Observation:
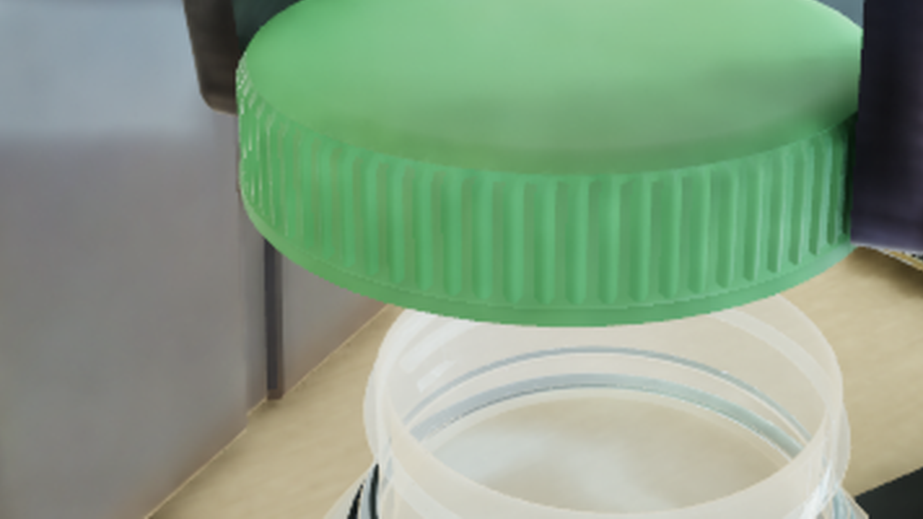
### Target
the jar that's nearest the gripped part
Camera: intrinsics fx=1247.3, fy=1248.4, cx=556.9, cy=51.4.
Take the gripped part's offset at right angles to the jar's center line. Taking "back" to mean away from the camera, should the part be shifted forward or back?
back
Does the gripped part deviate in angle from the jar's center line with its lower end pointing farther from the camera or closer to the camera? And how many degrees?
Closer, 1 degree
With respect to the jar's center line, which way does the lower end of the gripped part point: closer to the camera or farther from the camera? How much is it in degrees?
Closer, 1 degree
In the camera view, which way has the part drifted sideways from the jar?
To the left
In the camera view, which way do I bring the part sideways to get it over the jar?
To the right
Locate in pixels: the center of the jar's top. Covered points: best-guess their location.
(607, 358)
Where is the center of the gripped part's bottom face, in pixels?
(562, 155)
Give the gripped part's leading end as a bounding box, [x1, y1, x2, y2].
[241, 48, 883, 326]
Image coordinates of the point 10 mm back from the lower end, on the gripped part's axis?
(563, 56)
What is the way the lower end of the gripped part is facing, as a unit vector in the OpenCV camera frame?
[-0.01, 0.94, 0.34]
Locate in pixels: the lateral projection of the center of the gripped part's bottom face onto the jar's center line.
(613, 149)
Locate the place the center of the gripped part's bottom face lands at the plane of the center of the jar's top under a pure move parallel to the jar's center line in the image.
(559, 365)
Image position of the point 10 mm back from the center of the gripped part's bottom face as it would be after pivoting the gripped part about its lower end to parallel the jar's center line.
(563, 56)
